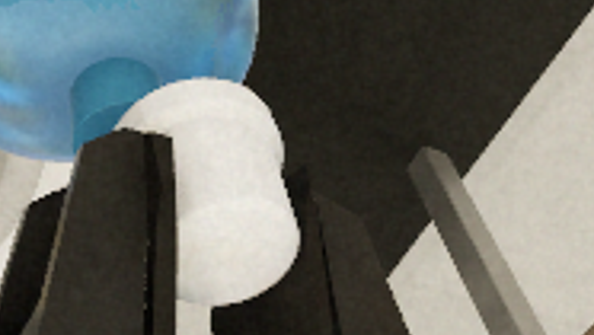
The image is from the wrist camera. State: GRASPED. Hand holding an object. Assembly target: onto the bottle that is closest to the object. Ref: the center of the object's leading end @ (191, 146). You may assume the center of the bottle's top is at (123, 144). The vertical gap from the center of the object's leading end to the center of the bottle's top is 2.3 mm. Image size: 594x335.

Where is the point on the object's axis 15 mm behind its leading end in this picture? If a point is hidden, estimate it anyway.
(213, 214)

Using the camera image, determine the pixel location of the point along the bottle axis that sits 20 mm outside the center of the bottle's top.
(136, 234)

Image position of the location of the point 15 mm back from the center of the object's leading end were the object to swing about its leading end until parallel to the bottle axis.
(206, 212)

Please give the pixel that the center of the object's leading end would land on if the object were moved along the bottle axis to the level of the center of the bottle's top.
(189, 136)

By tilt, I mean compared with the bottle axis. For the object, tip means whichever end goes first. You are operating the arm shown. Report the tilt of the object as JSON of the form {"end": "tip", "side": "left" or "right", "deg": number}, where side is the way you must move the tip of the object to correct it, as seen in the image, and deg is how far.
{"end": "tip", "side": "right", "deg": 4}

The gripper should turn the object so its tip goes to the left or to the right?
So the tip goes to the right.

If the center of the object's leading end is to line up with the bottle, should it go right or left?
Left

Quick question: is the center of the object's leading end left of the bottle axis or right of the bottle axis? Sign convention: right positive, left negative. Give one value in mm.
9.9

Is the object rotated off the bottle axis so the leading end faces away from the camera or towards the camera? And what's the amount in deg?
2° towards
